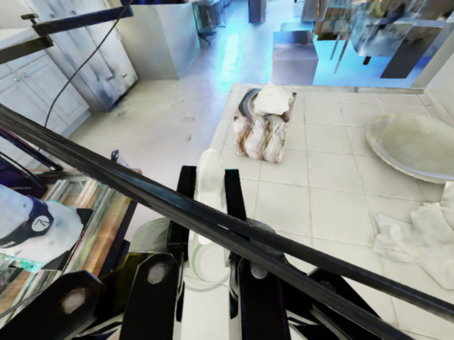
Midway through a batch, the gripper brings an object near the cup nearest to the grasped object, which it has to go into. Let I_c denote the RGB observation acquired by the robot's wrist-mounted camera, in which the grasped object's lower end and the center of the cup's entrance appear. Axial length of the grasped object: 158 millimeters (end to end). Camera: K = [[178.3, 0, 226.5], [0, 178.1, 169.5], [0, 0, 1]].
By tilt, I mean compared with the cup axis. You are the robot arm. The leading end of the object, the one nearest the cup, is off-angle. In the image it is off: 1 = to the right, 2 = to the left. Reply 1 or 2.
2
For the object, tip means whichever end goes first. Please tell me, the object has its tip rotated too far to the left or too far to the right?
Too far to the left.
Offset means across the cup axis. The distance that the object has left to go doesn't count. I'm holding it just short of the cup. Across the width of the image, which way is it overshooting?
To the right.
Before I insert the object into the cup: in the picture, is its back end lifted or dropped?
Dropped
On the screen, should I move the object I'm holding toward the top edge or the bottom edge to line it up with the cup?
top
